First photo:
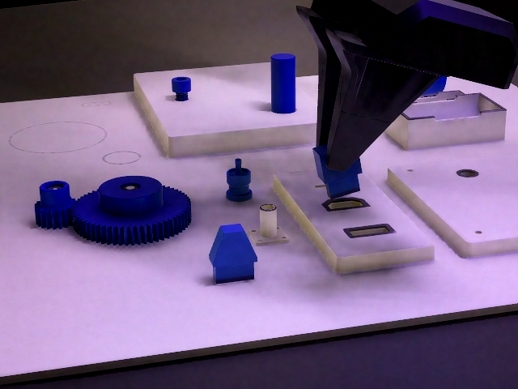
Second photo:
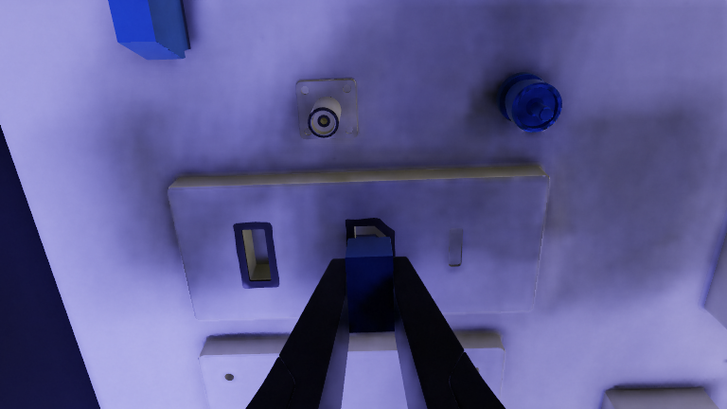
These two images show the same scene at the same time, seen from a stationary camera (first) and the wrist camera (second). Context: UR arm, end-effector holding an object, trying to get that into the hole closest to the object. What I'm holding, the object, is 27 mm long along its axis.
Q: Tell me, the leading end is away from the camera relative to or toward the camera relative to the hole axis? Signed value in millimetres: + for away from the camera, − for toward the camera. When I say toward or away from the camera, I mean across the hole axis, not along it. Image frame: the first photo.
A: -0.5
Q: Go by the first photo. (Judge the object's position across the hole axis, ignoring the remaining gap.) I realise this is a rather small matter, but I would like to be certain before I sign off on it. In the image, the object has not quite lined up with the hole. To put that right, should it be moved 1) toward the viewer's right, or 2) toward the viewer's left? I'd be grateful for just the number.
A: 1
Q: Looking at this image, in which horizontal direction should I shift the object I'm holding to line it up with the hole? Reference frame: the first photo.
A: To the right.
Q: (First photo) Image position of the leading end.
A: (343, 192)
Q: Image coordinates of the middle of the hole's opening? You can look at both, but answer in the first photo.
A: (344, 203)
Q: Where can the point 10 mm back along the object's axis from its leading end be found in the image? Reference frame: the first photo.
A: (340, 175)
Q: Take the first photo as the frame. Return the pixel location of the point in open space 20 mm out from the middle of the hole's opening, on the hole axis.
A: (345, 168)
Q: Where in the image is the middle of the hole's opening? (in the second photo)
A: (370, 251)
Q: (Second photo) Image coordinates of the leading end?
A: (370, 259)
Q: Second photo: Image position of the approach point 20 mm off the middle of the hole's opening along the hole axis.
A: (371, 286)
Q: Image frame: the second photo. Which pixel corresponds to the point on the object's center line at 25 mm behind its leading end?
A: (370, 292)
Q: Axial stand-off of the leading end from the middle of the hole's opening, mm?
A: 6.5 mm
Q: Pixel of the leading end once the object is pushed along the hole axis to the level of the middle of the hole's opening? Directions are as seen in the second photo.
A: (370, 249)
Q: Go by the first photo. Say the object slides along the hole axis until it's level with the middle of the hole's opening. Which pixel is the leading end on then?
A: (343, 203)
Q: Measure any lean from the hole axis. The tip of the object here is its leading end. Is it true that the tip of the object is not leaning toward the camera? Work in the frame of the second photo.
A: Yes
